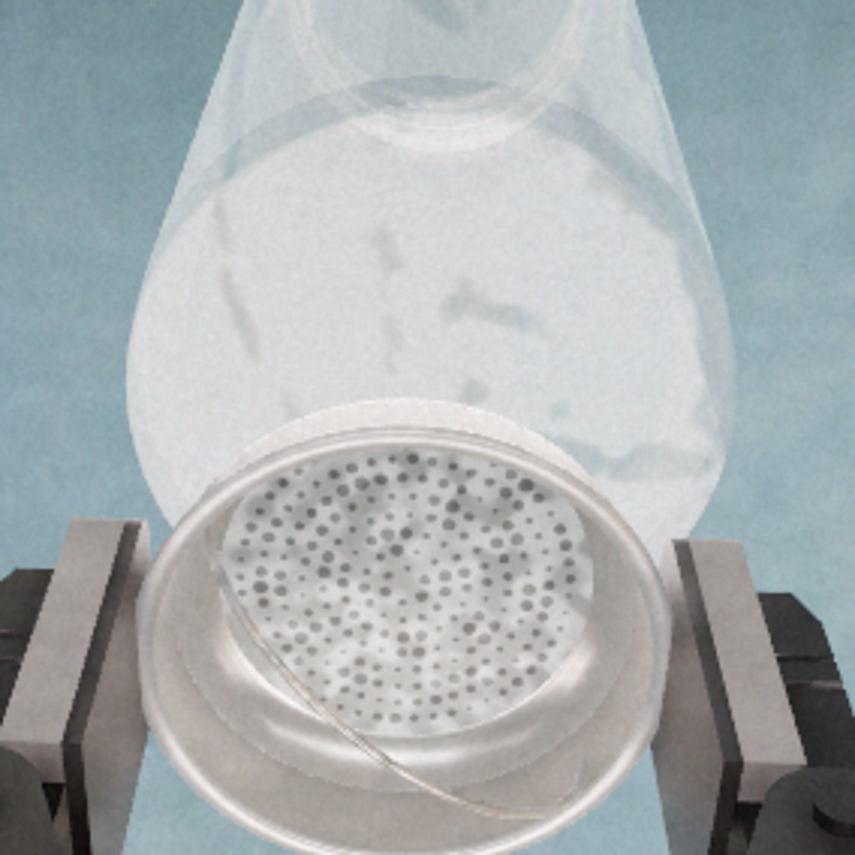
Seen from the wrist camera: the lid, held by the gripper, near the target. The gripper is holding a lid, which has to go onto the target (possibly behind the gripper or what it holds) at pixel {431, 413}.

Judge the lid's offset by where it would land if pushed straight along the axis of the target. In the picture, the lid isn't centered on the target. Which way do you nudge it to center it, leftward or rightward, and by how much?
Rightward, 2.1 mm
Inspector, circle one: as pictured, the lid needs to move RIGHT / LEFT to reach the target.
Right
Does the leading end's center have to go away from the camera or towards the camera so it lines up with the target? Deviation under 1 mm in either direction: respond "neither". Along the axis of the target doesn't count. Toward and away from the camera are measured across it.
towards
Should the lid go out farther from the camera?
No
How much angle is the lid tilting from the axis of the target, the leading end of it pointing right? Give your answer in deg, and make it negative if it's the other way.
-1
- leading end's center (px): (405, 584)
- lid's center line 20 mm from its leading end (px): (403, 701)
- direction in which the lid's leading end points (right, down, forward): [-0.01, -0.57, 0.82]
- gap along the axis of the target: 20.0 mm
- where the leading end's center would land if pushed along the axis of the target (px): (410, 485)
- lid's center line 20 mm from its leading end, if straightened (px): (400, 703)
